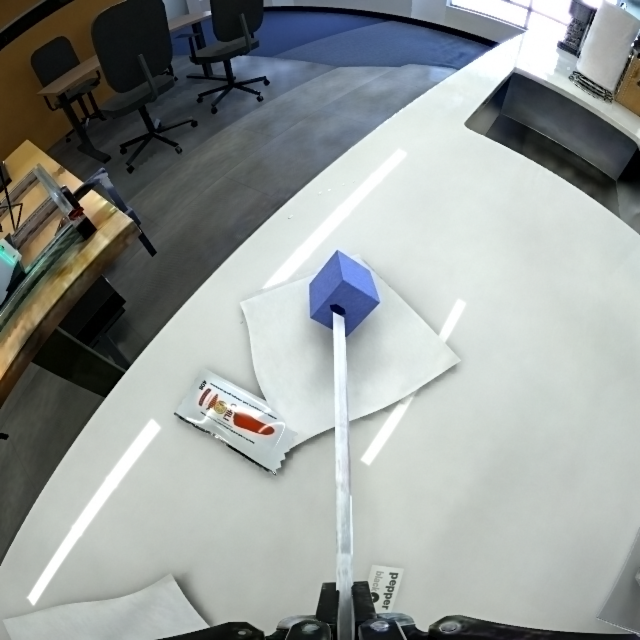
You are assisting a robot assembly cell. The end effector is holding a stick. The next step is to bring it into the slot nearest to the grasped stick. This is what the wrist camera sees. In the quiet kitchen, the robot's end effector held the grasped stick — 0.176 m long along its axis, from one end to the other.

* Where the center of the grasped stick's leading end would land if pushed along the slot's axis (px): (337, 306)
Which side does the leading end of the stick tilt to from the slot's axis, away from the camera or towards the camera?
Towards
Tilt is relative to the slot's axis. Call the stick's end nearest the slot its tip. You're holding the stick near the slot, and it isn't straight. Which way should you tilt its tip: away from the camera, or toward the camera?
away
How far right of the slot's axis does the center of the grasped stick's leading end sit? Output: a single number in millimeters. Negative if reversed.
-0.1
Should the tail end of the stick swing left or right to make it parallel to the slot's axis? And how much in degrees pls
4 degrees right
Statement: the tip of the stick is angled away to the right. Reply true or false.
true
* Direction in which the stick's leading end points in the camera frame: [0.01, -0.72, 0.70]
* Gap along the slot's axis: 8.4 mm
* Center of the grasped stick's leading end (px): (338, 314)
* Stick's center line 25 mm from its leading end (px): (339, 346)
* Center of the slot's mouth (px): (337, 309)
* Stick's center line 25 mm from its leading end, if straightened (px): (342, 342)
